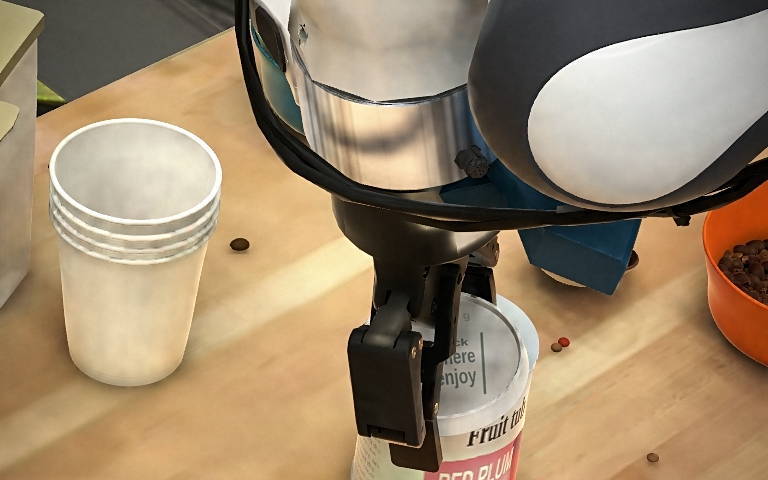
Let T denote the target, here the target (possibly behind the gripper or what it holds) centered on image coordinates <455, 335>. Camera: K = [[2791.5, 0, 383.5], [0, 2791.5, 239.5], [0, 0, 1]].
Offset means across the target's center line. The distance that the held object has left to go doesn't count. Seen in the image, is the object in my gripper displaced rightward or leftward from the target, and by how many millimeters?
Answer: Leftward, 5.5 mm
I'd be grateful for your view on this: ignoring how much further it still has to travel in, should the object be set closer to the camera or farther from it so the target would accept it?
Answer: farther
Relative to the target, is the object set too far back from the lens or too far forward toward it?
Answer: Too far forward toward the lens, 31.6 mm.
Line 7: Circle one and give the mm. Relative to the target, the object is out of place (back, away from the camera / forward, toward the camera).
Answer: Forward, toward the camera, 31.6 mm
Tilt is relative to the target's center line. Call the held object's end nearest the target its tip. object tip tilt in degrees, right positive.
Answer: 7
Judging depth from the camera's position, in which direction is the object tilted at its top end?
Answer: Toward the camera's position
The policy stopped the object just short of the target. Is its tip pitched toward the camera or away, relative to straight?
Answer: Its tip is pitched away from the camera.
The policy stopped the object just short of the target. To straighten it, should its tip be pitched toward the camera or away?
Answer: Its tip should be pitched toward the camera.
